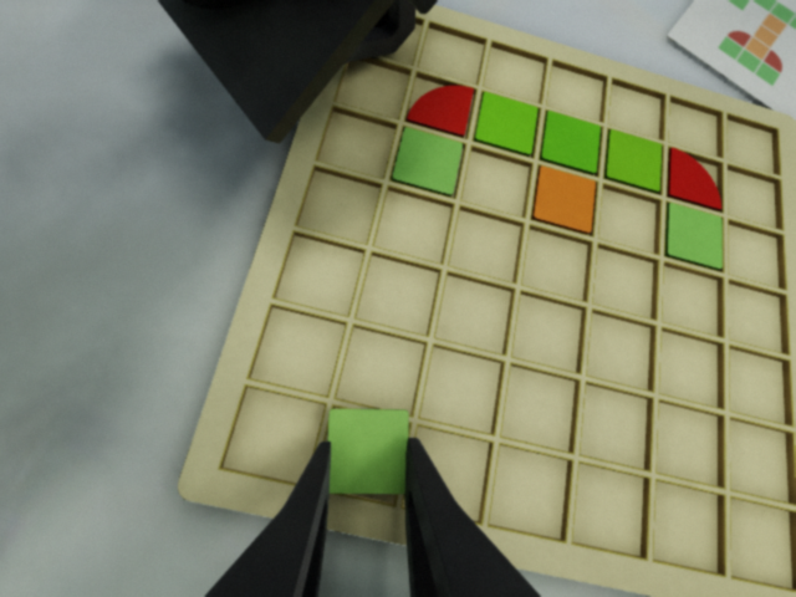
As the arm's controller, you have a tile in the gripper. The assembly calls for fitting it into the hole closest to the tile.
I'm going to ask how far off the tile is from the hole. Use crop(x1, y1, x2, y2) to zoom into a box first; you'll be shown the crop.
crop(250, 340, 440, 530)
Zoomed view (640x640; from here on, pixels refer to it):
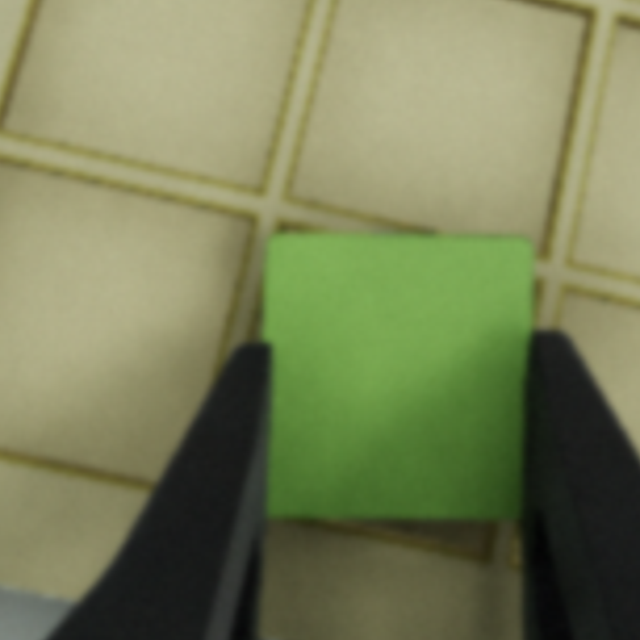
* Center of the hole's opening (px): (381, 387)
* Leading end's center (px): (398, 369)
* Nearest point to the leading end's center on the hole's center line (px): (387, 390)
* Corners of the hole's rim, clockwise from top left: (280, 223), (540, 283), (486, 557), (211, 498)

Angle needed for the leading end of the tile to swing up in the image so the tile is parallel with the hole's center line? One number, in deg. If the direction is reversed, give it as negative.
-5
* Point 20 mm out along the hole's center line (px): (401, 397)
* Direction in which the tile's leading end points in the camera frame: [-0.02, 0.19, 0.98]

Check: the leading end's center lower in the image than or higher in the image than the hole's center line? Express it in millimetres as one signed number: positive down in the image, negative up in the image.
-2

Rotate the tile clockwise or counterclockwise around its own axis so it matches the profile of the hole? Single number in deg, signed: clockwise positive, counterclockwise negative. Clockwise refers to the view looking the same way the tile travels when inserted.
+12

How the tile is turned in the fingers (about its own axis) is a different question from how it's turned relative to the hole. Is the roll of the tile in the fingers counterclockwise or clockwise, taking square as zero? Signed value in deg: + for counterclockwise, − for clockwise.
+1
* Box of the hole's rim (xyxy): [211, 223, 540, 557]
